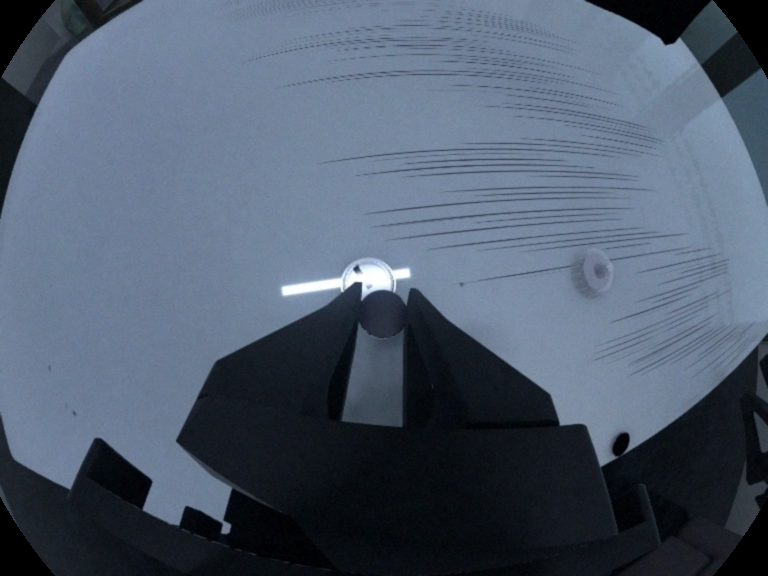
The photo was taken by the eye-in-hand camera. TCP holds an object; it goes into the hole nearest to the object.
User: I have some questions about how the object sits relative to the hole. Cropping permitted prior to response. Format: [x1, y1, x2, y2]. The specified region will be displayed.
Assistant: [260, 180, 440, 360]
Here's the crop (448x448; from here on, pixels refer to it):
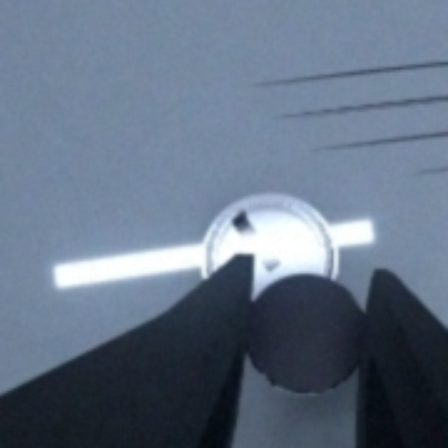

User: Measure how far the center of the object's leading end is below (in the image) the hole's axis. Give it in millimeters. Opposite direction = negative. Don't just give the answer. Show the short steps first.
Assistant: Leading end at (305, 335), hole at (269, 255)
Gap along the axis ≈ 29.9 mm
Pushed straight in, it lands at (300, 341)
Its miss has a component of 85.2 px toward the bottom of the picture
Scale that way ≈ 4.85 px/mm
Offset = 85.2 / 4.85 = 17.6 mm
=> 17.6
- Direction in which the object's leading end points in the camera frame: [-0.06, 0.29, 0.96]
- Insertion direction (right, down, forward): [-0.03, 0.12, 0.99]
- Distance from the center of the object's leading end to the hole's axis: 18.7 mm
